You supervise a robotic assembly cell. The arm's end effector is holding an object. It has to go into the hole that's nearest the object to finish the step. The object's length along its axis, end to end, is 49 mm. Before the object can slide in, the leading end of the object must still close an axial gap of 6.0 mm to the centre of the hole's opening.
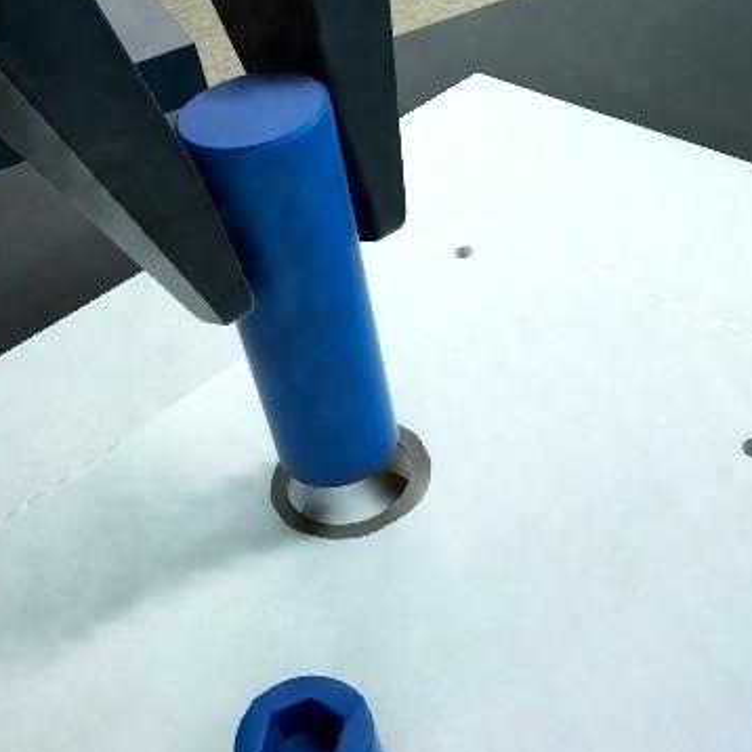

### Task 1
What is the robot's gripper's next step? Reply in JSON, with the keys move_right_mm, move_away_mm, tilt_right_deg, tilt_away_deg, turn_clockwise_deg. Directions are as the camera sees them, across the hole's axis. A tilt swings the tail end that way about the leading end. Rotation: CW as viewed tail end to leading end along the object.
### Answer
{"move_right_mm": 0.2, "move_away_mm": -0.2, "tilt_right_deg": -1, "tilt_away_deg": 2, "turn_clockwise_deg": 0}
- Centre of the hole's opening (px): (349, 474)
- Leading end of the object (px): (338, 443)
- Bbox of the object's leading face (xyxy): [278, 400, 398, 490]
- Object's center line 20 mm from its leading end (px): (307, 328)
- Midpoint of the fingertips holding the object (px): (312, 269)
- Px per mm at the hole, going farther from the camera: 5.3
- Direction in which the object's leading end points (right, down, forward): [0.15, 0.73, 0.67]
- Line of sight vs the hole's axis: 44°
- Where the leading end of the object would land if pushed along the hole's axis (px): (347, 474)
